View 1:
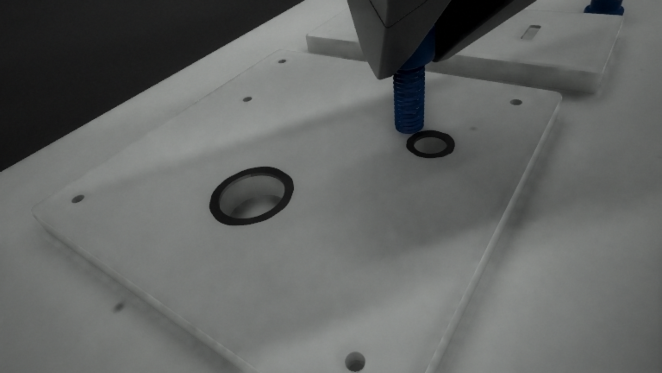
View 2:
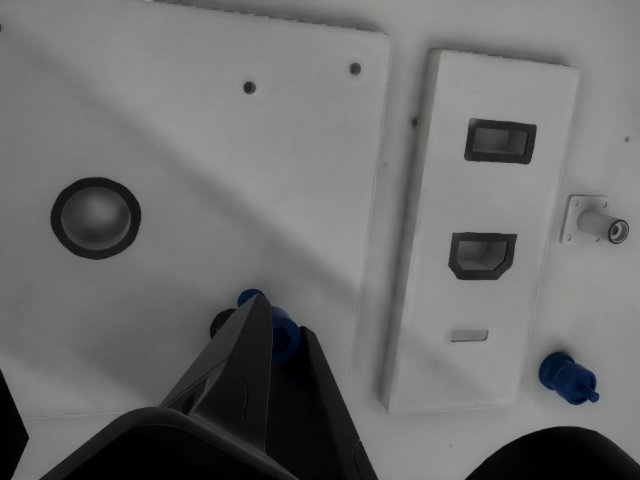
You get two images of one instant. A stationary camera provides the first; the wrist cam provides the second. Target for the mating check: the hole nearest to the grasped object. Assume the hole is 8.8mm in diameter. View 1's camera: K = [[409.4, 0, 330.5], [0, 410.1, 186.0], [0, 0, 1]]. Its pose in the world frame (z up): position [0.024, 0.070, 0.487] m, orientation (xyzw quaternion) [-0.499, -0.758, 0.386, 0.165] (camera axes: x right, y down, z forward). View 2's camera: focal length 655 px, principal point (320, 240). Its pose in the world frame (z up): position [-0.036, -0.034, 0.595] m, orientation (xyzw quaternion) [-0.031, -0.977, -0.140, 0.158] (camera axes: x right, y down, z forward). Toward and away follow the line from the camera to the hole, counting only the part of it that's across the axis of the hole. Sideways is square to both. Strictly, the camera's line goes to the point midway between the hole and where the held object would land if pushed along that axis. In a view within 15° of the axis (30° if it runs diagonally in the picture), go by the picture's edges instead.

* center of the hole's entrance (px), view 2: (231, 329)
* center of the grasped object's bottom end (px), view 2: (251, 301)
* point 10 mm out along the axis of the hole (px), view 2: (238, 343)
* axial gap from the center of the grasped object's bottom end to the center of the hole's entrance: 0 mm
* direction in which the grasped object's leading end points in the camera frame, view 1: [0.13, 0.75, 0.64]
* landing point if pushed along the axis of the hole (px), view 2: (251, 300)
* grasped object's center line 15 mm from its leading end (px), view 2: (264, 320)
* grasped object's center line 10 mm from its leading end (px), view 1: (408, 94)
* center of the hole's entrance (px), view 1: (430, 143)
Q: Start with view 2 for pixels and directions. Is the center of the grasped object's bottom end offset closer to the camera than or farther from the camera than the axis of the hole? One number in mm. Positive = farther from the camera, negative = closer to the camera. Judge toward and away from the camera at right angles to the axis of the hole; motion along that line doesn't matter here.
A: -5
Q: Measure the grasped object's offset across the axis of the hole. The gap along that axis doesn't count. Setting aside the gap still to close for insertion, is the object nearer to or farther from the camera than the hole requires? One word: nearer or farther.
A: nearer
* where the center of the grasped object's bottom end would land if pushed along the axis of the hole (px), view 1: (409, 127)
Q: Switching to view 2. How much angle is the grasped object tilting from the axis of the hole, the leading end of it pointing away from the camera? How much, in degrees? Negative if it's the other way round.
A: 0
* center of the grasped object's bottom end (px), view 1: (409, 125)
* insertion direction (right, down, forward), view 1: [0.14, 0.75, 0.65]
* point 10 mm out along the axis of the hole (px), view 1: (431, 111)
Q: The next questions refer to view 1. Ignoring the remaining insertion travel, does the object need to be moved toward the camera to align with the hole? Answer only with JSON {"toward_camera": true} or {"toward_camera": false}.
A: {"toward_camera": true}
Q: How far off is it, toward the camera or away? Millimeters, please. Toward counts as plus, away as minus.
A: -8 mm
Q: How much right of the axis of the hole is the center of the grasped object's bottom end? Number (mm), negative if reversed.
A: -6
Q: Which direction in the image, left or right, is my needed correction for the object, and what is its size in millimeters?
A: Right, 6 mm
